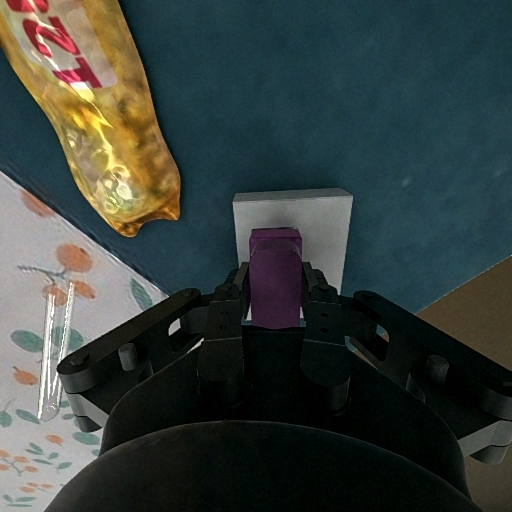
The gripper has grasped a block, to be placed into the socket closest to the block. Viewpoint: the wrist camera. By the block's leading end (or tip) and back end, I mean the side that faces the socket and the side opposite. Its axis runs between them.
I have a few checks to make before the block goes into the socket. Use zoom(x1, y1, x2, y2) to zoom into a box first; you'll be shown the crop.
zoom(190, 170, 360, 340)
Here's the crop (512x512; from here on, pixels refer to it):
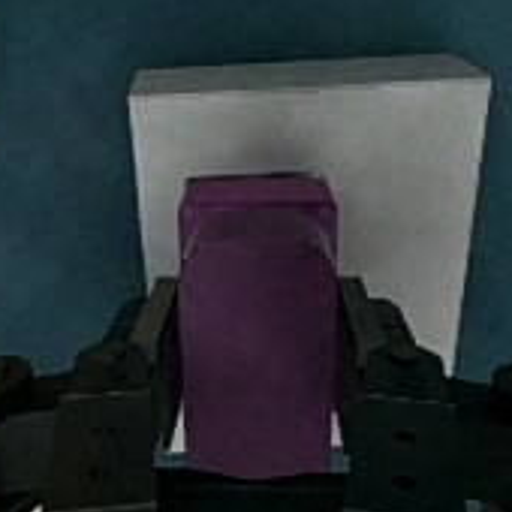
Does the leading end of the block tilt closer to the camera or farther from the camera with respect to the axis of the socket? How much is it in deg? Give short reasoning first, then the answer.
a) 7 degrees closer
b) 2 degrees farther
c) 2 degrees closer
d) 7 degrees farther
If it were straight, the block would be seen about 31° from end-on
It's seen about 24° from end-on
Its back end leans 31 - 24 = 7° closer to the camera, so its leading end points farther from the camera
=> d
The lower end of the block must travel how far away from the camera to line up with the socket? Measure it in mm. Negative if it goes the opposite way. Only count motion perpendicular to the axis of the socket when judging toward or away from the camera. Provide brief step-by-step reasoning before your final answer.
Leading end at x=258, y=309, socket at x=257, y=298
Gap along the axis ≈ 5.2 mm
Pushed straight in, it lands at x=256, y=298
Its miss has a component of 0.3 px closer to the camera
Scale that way ≈ 3.58 px/mm
Offset = 0.3 / 3.58 = 0.1 mm
=> +0.1
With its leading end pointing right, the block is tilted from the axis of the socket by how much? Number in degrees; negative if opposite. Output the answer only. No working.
+4
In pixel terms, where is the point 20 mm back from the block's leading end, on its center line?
x=257, y=348
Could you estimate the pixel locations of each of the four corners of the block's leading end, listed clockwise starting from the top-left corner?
x=186, y=179, x=329, y=177, x=321, y=426, x=195, y=424
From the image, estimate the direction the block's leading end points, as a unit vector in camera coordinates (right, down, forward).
[0.08, -0.33, 0.94]
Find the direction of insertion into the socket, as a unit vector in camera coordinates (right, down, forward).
[0.00, -0.45, 0.89]
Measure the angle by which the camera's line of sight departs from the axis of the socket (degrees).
30
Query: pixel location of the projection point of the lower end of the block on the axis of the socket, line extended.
x=258, y=310
